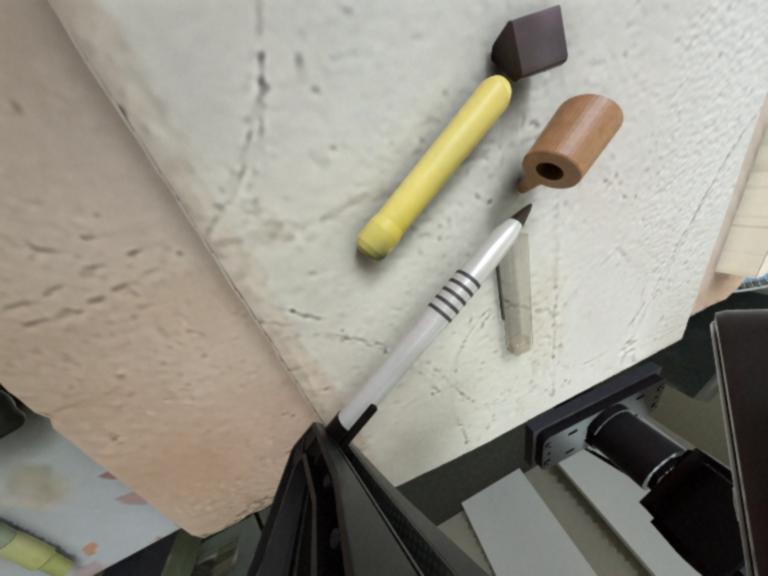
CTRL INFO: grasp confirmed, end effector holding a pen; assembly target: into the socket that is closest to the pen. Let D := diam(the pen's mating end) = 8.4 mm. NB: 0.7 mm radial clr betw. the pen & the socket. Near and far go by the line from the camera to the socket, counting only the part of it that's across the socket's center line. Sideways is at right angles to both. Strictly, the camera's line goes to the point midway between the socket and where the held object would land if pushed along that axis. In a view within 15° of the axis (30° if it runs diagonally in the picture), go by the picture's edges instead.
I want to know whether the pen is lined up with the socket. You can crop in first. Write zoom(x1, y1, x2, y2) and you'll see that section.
zoom(460, 120, 620, 280)
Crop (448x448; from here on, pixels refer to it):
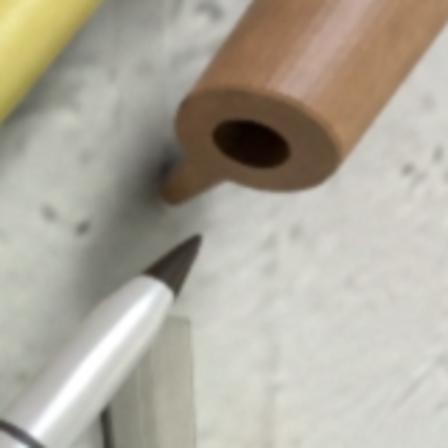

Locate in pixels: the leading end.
(200, 235)

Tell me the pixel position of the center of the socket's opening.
(250, 144)

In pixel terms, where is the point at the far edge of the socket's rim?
(237, 162)

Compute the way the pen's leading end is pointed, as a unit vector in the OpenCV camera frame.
[0.65, -0.76, 0.00]

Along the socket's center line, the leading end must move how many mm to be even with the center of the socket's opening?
12 mm

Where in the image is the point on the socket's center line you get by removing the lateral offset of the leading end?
(189, 229)

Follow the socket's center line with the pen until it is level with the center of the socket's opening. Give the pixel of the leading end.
(261, 150)

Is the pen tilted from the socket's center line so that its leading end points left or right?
right

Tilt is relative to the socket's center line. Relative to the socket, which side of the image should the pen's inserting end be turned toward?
Left

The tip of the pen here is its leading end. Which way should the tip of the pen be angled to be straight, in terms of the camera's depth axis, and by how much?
Toward the camera, 11°

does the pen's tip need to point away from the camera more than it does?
no
